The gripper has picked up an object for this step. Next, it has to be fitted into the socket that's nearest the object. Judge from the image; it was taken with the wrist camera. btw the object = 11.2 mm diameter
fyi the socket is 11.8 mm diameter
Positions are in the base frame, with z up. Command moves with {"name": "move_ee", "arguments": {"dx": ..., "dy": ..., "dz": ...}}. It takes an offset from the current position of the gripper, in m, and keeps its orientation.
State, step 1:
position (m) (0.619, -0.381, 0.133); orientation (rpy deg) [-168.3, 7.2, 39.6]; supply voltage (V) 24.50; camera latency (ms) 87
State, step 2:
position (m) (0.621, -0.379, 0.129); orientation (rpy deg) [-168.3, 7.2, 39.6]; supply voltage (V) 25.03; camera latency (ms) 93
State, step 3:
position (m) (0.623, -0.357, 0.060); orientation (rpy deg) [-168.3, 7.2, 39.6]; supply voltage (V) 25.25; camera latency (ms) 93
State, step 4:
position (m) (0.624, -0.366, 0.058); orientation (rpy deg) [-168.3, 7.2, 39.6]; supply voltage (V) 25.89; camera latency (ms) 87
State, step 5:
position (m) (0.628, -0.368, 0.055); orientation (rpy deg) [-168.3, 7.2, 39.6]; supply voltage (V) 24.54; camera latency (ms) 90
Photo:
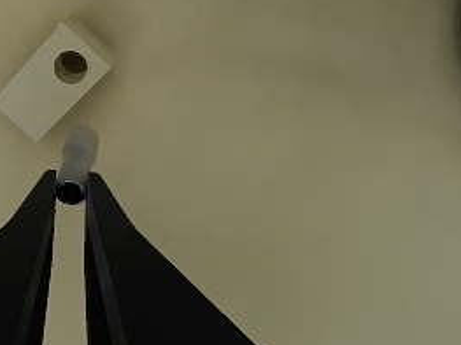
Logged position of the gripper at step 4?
(0.624, -0.366, 0.058)

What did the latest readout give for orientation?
[-168.3, 7.2, 39.6]

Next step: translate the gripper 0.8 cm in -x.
{"name": "move_ee", "arguments": {"dx": -0.008, "dy": 0.000, "dz": 0.000}}
